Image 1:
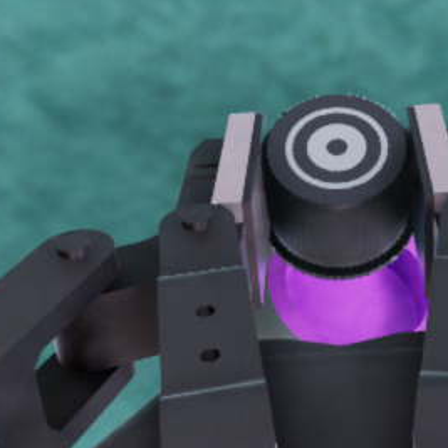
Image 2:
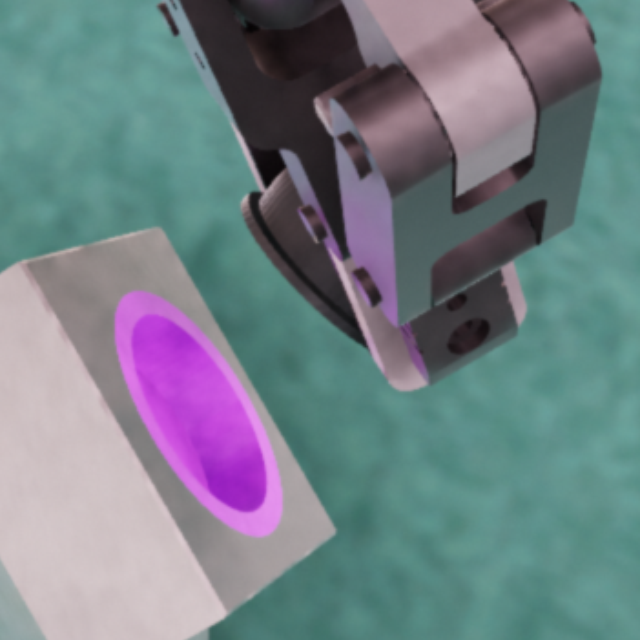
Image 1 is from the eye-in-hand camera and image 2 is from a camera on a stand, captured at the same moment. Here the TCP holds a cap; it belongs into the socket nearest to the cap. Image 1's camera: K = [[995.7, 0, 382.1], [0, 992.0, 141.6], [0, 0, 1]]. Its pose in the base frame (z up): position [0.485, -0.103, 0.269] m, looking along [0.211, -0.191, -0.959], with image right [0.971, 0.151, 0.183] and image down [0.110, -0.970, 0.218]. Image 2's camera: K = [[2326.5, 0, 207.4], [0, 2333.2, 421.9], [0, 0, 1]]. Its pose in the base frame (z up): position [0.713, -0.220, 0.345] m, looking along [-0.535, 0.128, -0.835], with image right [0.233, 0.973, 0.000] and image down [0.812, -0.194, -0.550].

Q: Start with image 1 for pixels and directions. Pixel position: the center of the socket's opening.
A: (358, 284)
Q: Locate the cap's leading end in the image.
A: (339, 212)
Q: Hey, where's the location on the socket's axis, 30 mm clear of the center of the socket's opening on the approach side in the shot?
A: (390, 199)
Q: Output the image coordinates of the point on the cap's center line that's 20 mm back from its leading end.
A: (337, 153)
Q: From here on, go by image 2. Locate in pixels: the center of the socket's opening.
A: (200, 412)
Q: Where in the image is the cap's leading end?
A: (321, 277)
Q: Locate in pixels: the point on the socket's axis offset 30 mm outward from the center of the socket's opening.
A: (370, 311)
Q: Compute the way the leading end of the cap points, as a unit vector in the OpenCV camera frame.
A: [-0.67, 0.67, 0.31]
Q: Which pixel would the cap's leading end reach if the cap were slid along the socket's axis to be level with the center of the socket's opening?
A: (184, 360)
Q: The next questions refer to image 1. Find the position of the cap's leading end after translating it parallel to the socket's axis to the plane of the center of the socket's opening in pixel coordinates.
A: (317, 282)
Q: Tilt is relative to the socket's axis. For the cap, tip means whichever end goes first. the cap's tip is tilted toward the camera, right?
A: no
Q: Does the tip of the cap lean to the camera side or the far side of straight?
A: It leans to the far side, by 9°.
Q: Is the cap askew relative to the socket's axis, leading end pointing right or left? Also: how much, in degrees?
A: right, 11°
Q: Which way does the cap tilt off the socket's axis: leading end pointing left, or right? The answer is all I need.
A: right
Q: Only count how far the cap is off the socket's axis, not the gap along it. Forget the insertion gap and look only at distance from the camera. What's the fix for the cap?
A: Move it away from the camera.
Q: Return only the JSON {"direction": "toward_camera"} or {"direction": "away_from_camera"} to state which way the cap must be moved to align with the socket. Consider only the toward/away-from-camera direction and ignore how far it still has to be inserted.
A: {"direction": "away_from_camera"}
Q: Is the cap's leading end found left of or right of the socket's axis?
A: left
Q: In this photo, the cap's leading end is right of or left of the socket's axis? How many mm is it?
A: left, 9 mm
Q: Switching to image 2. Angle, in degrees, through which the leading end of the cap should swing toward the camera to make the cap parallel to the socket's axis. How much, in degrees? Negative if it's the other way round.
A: -3
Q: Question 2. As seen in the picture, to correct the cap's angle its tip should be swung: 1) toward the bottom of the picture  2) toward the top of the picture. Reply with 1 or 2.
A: 2
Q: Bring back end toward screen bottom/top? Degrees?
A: Toward screen bottom, 14°
